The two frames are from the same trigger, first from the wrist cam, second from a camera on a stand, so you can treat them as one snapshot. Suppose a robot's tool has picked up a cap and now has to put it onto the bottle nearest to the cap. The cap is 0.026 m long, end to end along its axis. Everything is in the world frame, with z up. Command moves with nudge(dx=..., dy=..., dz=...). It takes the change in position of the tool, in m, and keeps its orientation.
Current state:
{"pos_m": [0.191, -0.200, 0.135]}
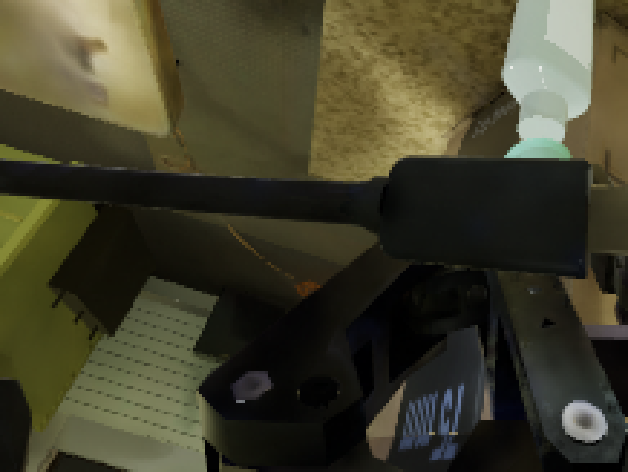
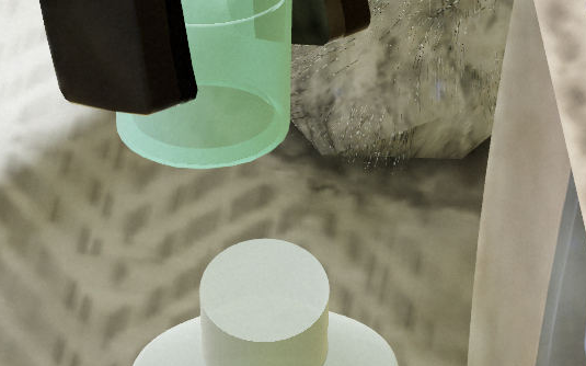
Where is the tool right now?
[0.191, -0.200, 0.135]
